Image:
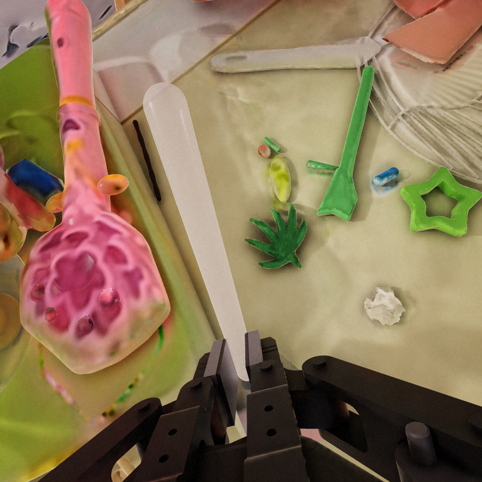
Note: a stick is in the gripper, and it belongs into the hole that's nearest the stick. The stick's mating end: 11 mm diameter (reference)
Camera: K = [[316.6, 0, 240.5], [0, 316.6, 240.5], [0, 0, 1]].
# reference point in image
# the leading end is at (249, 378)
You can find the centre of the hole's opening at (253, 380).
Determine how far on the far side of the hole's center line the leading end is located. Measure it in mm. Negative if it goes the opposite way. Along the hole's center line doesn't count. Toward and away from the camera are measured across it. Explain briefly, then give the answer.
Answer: Leading end at (249, 378), hole at (253, 380)
Gap along the axis ≈ 2.0 mm
Pushed straight in, it lands at (250, 382)
Its miss has a component of 0.6 px to the near side
Scale that way ≈ 1.21 px/mm
Offset = 0.6 / 1.21 = 0.5 mm
Answer: -0.5
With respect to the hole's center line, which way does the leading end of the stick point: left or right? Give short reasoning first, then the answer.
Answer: Leading end at (249, 378)
50 mm back along its center line: (221, 286)
If it were straight, that would be at (215, 290)
The difference has a component of 6.5 px right
At about 2.12 px/mm, that's 6.5 / 2.12 = 3.1 mm
Its rear end leans asin(3.1 / 50) = 4° that way, so its leading end points left
Answer: left
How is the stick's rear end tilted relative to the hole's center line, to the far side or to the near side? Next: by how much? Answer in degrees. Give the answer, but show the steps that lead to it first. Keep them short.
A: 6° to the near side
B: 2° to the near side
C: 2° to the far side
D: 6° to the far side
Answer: If it were straight, the stick would be seen about 56° from end-on
It's seen about 58° from end-on
Its rear end leans 58 - 56 = 2° to the far side, so its leading end points to the near side
Answer: C
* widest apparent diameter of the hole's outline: 27 px
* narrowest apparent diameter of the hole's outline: 16 px
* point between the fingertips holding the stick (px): (241, 359)
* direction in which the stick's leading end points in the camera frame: [0.28, 0.95, 0.15]
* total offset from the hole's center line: 1.8 mm
